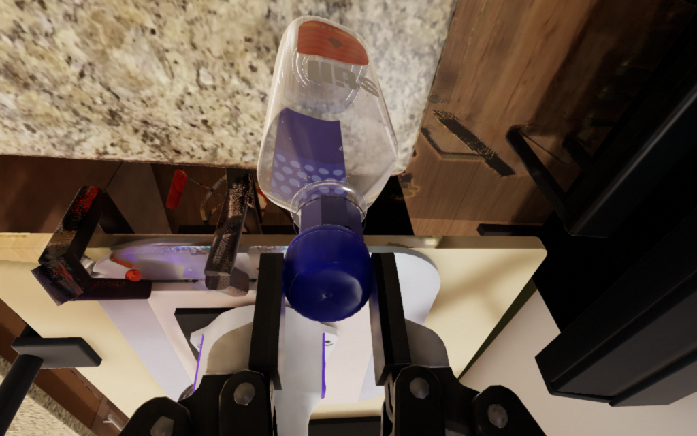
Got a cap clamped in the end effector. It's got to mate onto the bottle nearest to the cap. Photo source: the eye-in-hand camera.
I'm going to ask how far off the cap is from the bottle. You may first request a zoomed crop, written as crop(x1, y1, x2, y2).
crop(250, 200, 430, 380)
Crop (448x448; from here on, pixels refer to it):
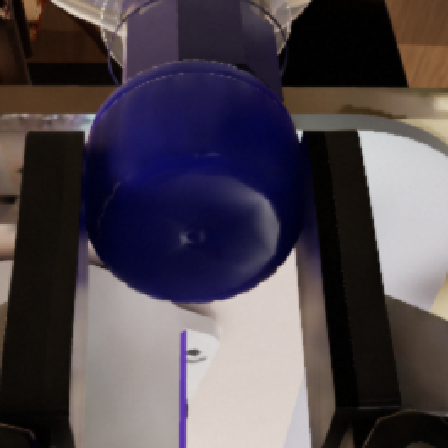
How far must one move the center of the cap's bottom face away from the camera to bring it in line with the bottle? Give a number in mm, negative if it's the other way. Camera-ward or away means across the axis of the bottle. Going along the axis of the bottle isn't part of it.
2
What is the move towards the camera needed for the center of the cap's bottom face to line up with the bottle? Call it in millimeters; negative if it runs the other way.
-2
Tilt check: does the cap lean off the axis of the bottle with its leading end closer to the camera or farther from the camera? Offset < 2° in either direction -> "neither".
Farther
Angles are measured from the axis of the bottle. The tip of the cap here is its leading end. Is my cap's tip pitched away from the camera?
Yes.
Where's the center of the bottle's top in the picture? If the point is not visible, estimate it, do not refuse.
(201, 116)
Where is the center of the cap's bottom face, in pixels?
(192, 143)
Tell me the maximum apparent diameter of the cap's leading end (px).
205 px
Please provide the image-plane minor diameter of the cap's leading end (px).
165 px
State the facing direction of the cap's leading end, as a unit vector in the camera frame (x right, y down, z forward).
[-0.09, -0.51, 0.86]
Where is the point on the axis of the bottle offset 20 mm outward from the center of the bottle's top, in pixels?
(206, 223)
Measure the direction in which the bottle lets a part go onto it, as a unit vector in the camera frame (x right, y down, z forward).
[-0.07, -0.70, 0.71]
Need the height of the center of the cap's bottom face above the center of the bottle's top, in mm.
7 mm
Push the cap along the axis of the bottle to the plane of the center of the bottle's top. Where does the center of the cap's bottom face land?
(190, 108)
